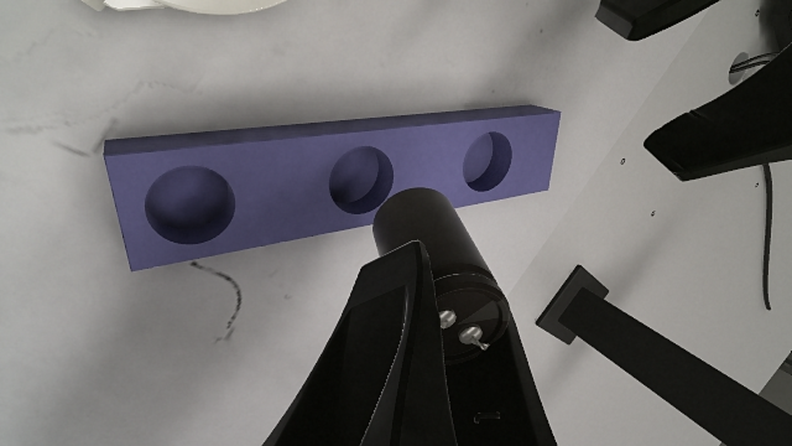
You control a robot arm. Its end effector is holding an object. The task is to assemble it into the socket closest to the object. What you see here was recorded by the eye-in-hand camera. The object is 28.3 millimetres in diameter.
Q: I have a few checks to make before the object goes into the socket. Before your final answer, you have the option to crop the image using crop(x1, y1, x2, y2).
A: crop(260, 46, 660, 446)
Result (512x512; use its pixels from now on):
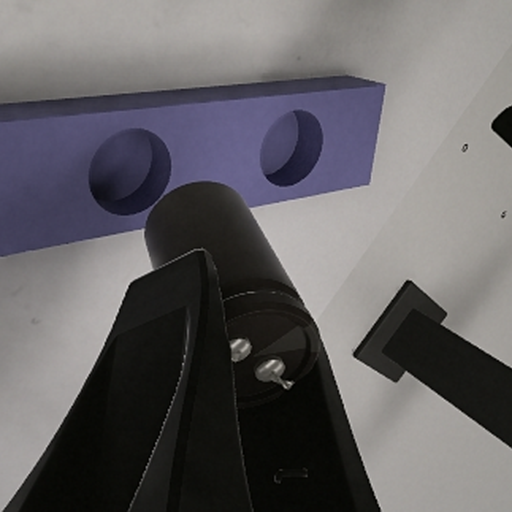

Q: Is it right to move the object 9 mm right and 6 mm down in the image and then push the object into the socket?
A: No. Swing the object's back end 17° right and 9° up in the image, pivoting on its leading end. Then make that move, and slide it straight in.
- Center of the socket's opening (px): (131, 173)
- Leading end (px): (196, 225)
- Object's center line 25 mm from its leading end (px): (221, 284)
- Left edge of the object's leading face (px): (143, 228)
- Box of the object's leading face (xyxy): [143, 178, 248, 269]
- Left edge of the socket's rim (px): (88, 180)
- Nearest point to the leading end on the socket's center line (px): (225, 238)
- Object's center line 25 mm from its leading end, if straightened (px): (251, 265)
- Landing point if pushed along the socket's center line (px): (106, 161)
